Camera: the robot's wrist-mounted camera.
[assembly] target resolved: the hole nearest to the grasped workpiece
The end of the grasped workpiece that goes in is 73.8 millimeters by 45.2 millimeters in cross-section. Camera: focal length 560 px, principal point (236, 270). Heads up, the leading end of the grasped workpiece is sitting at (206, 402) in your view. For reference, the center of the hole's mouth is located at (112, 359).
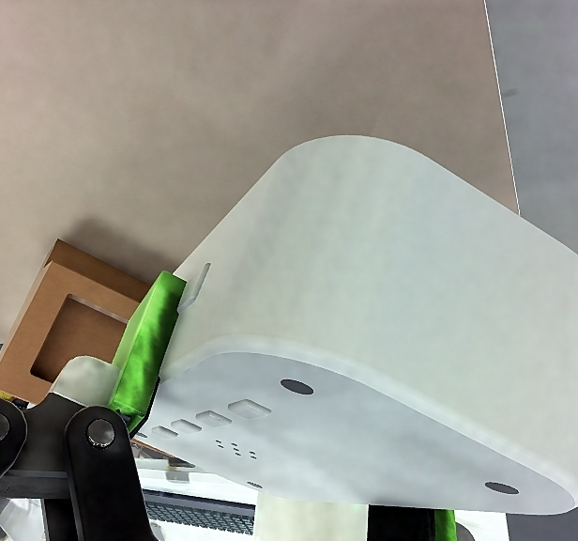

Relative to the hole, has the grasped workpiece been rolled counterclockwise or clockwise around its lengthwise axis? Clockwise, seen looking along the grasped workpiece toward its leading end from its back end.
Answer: clockwise
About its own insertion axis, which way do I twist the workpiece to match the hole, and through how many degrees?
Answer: Counterclockwise, through 3 degrees.
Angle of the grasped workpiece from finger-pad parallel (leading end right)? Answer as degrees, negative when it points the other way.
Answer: 0
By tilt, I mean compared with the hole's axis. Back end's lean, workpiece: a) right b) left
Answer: b
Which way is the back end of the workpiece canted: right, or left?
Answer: It's canted left.
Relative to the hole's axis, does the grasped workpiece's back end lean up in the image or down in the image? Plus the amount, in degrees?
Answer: up, 12°
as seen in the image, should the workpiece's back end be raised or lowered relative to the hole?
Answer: it should be lowered.
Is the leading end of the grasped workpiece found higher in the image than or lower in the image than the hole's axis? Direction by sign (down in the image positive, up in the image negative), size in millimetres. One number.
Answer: 14
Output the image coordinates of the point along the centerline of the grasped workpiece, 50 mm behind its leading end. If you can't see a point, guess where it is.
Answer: (264, 382)
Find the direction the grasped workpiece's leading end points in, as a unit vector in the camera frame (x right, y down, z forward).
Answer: [-0.39, 0.32, 0.86]
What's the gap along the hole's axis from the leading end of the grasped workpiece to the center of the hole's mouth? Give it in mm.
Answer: Hard to tell when looking along the axis: about 114 to 147 mm. A look from the side would help.
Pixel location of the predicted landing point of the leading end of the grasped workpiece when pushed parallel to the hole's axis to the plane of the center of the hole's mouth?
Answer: (122, 384)
